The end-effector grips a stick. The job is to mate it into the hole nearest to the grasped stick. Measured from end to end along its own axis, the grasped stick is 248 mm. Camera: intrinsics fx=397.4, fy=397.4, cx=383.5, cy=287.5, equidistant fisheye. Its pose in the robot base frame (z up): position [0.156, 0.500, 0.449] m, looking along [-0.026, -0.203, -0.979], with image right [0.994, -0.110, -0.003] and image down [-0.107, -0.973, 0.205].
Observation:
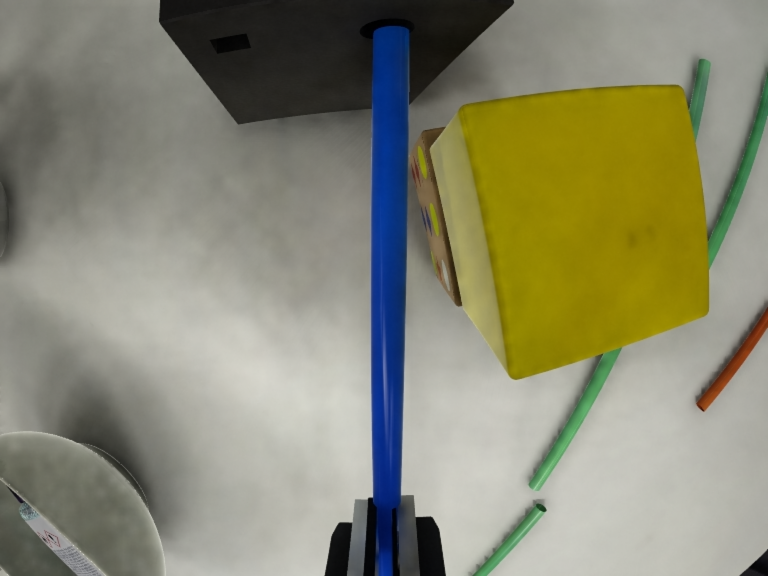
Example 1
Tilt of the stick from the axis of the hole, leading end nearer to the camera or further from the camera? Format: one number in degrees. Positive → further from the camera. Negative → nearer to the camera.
-1
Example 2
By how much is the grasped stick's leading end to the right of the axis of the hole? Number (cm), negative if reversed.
0.09
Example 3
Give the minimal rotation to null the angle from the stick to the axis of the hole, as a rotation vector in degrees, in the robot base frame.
[-1, 0, 6]
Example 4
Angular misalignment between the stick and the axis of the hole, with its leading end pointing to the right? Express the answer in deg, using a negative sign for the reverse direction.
6
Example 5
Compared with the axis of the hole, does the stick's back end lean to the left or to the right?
Left
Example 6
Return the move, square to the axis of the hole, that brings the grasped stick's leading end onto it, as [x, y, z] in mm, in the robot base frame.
[-0.9, 0.0, 0.0]
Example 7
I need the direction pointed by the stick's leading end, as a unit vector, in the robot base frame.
[0.11, 0.99, 0.03]
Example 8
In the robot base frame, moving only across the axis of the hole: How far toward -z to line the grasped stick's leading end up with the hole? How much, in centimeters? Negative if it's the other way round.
0.00
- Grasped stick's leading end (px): (391, 31)
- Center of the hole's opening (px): (387, 29)
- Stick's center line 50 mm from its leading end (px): (391, 246)
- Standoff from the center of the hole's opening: 0.06 cm
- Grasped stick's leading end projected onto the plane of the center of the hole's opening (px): (391, 29)
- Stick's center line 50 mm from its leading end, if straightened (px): (416, 245)
